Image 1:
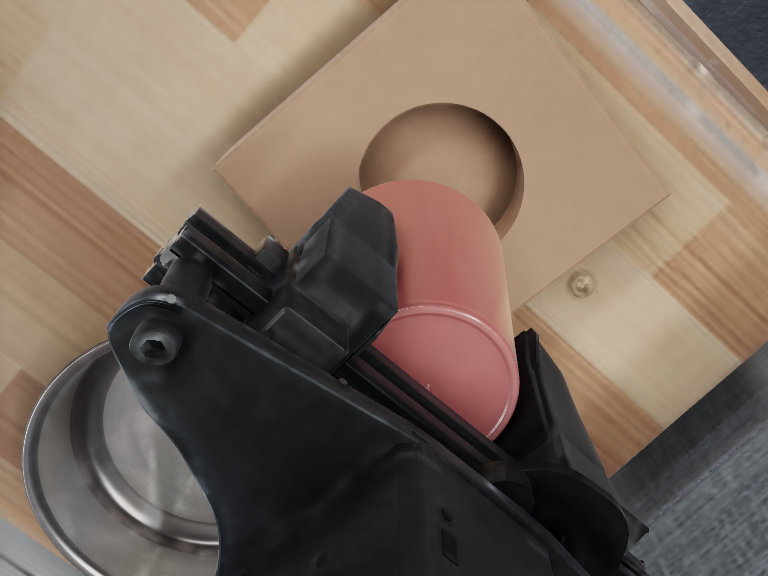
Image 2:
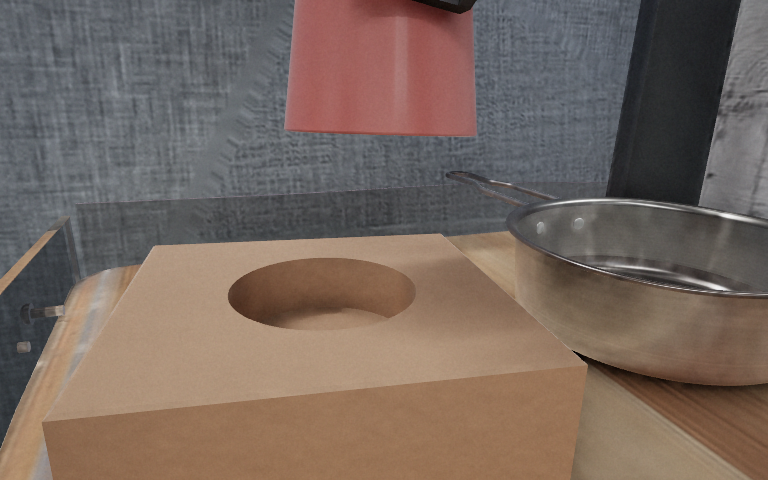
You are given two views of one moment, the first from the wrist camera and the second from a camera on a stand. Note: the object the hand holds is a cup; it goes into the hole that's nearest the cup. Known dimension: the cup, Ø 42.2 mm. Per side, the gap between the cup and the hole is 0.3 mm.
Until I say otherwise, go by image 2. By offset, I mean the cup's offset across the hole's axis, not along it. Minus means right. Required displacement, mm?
12.7 mm
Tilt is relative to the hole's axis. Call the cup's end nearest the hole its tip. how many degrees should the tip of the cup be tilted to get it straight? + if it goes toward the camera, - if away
-5°
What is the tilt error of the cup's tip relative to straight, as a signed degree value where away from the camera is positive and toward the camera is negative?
-5°
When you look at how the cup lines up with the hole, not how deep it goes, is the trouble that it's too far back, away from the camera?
Yes
